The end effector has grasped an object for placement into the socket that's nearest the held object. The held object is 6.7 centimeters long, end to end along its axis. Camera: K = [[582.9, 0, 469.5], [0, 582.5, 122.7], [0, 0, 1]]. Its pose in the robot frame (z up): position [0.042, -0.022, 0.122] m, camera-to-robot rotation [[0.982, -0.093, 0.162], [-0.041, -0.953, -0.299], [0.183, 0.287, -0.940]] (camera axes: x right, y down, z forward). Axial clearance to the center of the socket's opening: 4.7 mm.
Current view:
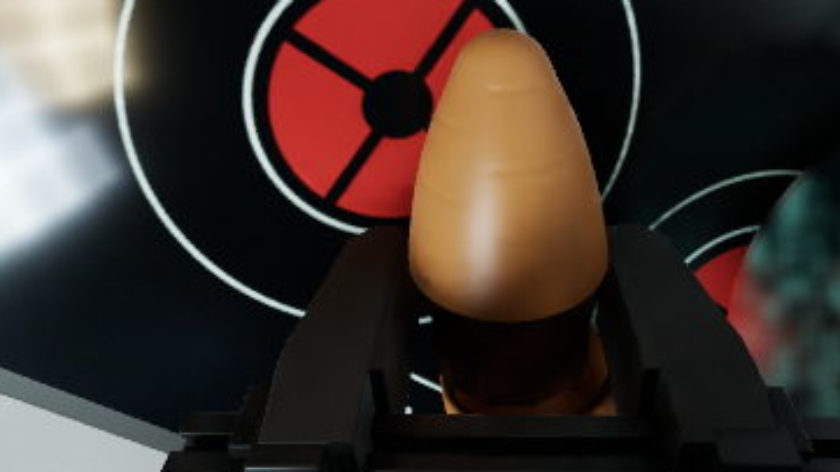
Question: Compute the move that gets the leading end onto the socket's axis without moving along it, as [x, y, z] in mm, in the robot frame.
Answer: [2.7, 0.3, 0.5]
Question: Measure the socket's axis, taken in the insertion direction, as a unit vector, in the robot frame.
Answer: [0.12, -0.99, 0.01]
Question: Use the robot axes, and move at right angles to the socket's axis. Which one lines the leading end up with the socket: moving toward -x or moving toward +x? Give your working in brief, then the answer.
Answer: Move to the right ≈ 2.8 mm, along [0.98, 0.13, 0.15]
Move further from the camera ≈ -0.1 mm, along [0.15, 0.00, -0.99]
x: 2.8 × 0.98 + -0.1 × 0.15 = 2.7 mm
Answer: +x
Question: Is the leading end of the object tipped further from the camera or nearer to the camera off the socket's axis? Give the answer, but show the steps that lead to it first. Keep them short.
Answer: If it were straight, the object would be seen about 51° from end-on
It's seen about 47° from end-on
Its rear end leans 51 - 47 = 4° nearer to the camera, so its leading end points further from the camera
Answer: Further
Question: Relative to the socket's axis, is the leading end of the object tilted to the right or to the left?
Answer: Left
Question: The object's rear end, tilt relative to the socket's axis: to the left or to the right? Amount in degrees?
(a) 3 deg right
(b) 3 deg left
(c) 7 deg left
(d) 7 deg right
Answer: d
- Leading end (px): [511, 345]
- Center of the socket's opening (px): [527, 361]
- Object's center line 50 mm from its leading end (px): [504, 123]
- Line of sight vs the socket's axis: 50 deg
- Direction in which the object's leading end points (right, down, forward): [0.05, 0.93, 0.38]
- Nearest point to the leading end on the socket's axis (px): [524, 343]
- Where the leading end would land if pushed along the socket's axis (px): [514, 363]
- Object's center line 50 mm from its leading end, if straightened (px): [471, 119]
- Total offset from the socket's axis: 2.8 mm
